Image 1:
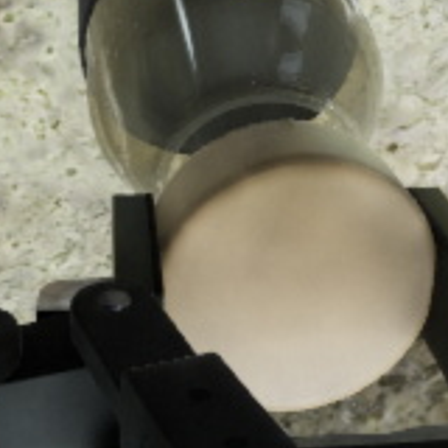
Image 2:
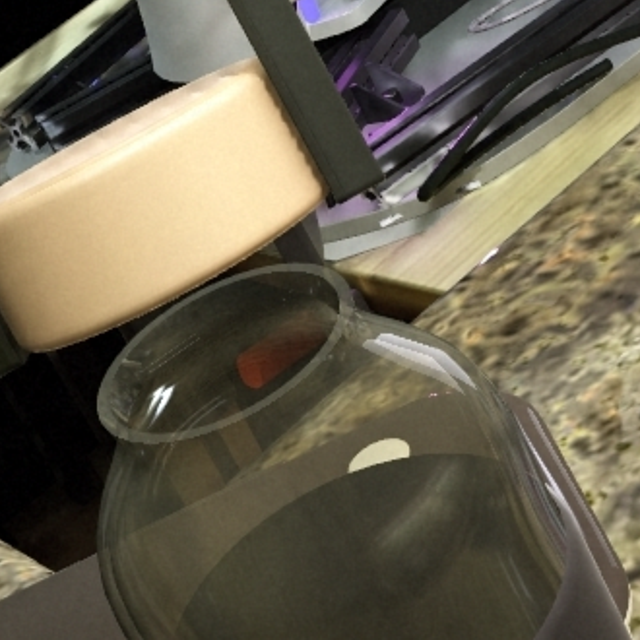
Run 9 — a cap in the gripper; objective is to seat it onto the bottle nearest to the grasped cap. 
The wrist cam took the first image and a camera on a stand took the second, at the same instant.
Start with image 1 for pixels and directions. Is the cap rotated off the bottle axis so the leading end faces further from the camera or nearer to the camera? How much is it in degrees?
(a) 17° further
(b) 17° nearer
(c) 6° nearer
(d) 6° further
a

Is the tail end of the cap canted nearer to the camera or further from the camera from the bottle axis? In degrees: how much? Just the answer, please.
17° nearer

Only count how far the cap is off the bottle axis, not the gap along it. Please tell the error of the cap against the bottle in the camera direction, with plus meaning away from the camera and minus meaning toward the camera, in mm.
+2.6 mm

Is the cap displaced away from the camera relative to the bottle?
Yes

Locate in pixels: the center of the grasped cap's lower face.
(278, 242)

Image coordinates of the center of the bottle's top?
(260, 178)

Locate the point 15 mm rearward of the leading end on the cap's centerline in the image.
(292, 280)

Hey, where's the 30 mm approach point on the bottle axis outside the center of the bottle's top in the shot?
(289, 287)

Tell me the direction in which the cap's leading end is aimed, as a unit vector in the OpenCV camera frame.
[-0.04, -0.34, 0.94]

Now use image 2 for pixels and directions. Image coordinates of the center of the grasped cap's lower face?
(181, 266)

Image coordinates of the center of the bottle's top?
(222, 348)

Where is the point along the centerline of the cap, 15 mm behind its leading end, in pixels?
(130, 173)

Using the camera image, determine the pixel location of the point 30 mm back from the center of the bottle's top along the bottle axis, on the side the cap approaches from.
(130, 180)

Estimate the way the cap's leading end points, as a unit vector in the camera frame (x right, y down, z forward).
[0.47, 0.87, 0.12]

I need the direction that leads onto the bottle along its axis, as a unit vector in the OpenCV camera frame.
[0.42, 0.81, 0.41]

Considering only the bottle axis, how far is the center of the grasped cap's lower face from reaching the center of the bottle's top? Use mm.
15.9 mm

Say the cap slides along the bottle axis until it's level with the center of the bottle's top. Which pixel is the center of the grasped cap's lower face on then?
(229, 353)

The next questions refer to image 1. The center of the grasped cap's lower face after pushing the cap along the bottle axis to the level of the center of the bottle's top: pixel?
(263, 188)

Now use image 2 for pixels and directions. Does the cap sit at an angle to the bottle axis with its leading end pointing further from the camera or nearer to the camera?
nearer

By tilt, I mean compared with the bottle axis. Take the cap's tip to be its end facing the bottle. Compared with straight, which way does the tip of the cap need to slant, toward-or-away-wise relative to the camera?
Away from the camera
